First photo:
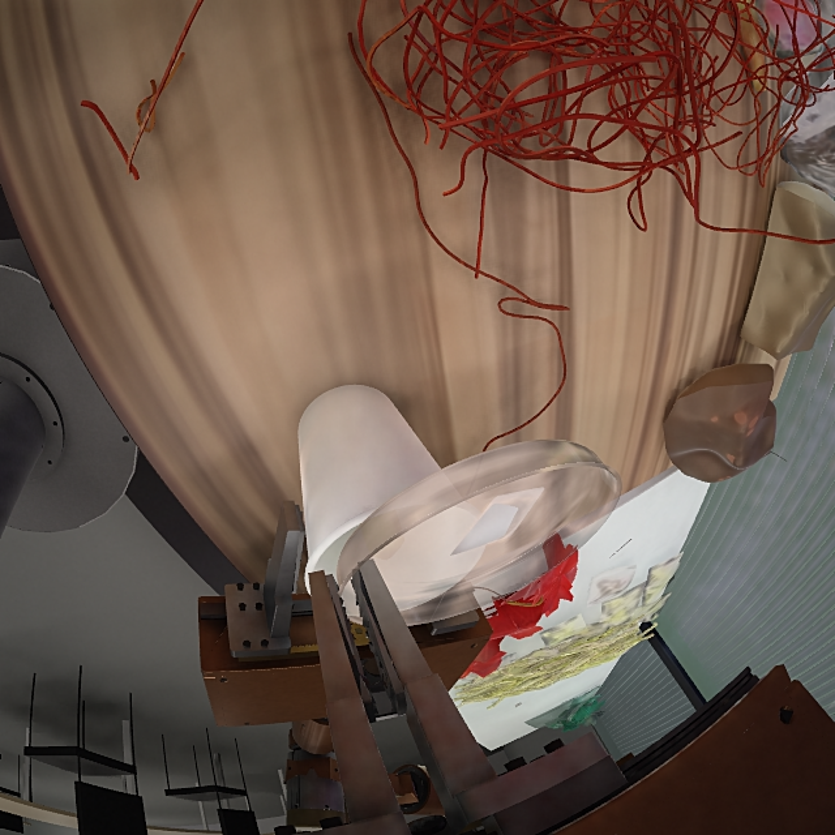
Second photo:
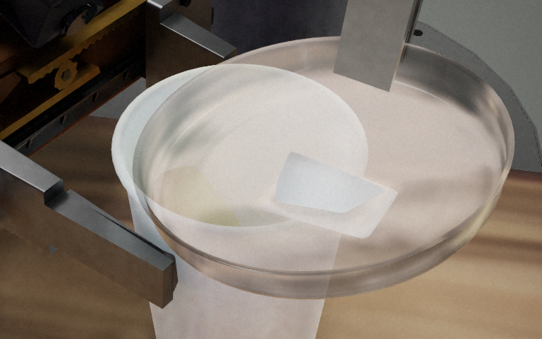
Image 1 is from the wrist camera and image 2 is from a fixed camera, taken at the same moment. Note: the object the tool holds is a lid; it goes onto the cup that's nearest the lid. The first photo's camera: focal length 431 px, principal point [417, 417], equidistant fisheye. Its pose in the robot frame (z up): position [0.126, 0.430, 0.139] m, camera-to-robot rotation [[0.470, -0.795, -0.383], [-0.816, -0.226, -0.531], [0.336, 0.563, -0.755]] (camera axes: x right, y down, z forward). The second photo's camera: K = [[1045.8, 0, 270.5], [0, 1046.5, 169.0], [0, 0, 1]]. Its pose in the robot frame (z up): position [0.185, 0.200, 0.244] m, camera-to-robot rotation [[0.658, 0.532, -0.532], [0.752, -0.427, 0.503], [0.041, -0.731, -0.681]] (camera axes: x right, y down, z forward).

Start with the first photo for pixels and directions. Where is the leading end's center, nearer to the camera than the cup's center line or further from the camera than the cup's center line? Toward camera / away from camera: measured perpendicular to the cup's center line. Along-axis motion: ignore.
nearer
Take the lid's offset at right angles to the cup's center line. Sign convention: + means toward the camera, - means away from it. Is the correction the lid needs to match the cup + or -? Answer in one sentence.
The correction is -.
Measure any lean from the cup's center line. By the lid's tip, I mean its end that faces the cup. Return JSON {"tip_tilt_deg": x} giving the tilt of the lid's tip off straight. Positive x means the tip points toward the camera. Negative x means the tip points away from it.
{"tip_tilt_deg": 9.3}
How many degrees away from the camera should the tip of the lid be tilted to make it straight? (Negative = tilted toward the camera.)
9.3°
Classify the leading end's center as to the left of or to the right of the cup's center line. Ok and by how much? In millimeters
right, 26.9 mm
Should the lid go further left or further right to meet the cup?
left
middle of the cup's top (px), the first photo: [401, 567]
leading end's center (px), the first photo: [474, 533]
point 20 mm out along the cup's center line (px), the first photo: [420, 612]
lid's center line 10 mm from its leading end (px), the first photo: [487, 561]
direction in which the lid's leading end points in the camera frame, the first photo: [-0.32, -0.69, 0.65]
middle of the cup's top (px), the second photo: [240, 139]
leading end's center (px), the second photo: [323, 174]
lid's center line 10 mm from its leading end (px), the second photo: [320, 142]
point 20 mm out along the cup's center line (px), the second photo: [242, 82]
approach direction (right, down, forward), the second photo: [-0.04, 0.73, 0.68]
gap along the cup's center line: 14.1 mm
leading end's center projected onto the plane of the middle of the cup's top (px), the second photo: [319, 214]
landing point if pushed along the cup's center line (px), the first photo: [456, 502]
